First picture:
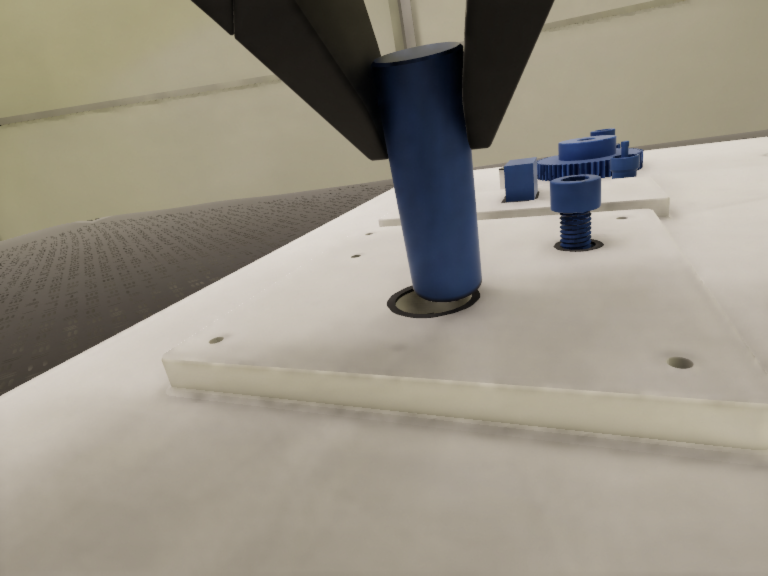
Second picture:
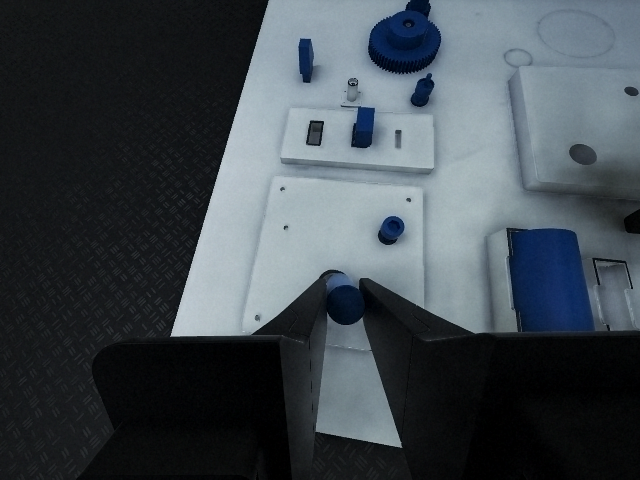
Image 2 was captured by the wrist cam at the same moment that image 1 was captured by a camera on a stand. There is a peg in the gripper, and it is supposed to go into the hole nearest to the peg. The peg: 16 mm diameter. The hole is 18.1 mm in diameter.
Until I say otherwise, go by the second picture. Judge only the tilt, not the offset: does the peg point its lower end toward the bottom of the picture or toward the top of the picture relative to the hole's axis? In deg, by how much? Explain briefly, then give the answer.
Lower end at (339, 286)
30 mm back along its center line: (342, 295)
If it were straight, that would be at (341, 280)
The difference has a component of 15.0 px toward the bottom of the picture
At about 2.1 px/mm, that's 15.0 / 2.1 = 7.1 mm
Its rear end leans asin(7.1 / 30) = 14° that way, so its lower end points toward the top of the picture
=> 14 degrees up

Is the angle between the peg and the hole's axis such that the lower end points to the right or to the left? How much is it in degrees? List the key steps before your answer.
Lower end at (339, 286)
30 mm back along its center line: (342, 295)
If it were straight, that would be at (341, 280)
The difference has a component of 1.3 px to the right
At about 2.06 px/mm, that's 1.3 / 2.06 = 0.6 mm
Its rear end leans asin(0.6 / 30) = 1° that way, so its lower end points to the left
=> 1 degree left
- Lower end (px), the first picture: (447, 283)
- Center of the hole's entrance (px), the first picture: (432, 297)
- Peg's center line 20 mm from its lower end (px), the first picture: (436, 204)
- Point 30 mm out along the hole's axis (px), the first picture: (416, 168)
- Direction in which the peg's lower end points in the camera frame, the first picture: [0.19, 0.81, 0.55]
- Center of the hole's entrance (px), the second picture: (333, 287)
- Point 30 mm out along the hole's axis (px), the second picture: (333, 282)
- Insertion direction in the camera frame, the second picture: [0.06, 0.29, 0.96]
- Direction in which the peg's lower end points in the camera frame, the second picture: [0.04, 0.05, 1.00]
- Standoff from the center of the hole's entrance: 3.3 mm
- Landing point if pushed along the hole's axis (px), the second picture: (339, 286)
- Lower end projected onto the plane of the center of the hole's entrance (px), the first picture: (448, 296)
